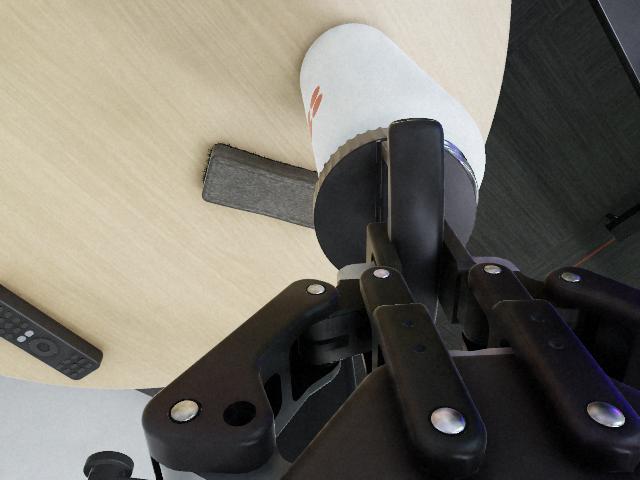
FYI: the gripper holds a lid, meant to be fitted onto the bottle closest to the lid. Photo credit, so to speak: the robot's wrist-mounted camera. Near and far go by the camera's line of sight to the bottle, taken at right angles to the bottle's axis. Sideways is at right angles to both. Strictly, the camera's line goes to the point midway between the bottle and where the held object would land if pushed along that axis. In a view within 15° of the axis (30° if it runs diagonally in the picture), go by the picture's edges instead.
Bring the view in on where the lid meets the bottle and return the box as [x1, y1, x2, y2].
[190, 90, 530, 430]
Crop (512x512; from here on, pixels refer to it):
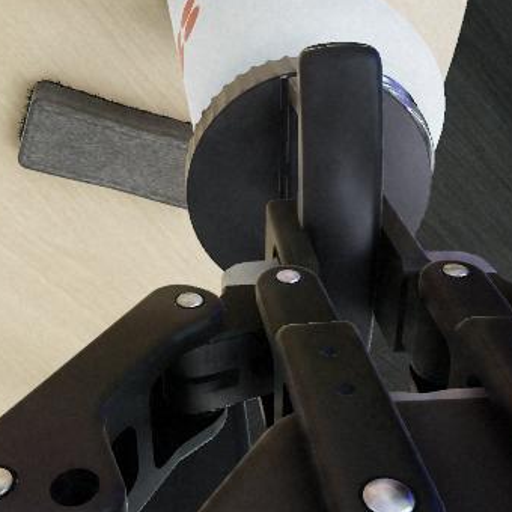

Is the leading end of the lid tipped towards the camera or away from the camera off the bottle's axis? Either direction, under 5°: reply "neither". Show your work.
If it were straight, the lid would be seen about 32° from end-on
It's seen about 22° from end-on
Its tail end leans 32 - 22 = 10° towards the camera, so its leading end points away from the camera
Answer: Away

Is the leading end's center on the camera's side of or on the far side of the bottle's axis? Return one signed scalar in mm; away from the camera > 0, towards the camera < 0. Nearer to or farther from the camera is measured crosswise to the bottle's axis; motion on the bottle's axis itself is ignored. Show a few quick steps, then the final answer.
Leading end at (297, 166), bottle at (347, 176)
Gap along the axis ≈ 6.7 mm
Pushed straight on, it lands at (293, 156)
Its miss has a component of 42.1 px towards the camera
Scale that way ≈ 2.64 px/mm
Offset = 42.1 / 2.64 = 15.9 mm
Answer: -15.9
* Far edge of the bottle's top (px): (377, 238)
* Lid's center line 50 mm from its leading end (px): (328, 239)
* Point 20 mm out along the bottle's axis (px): (366, 209)
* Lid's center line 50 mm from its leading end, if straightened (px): (341, 266)
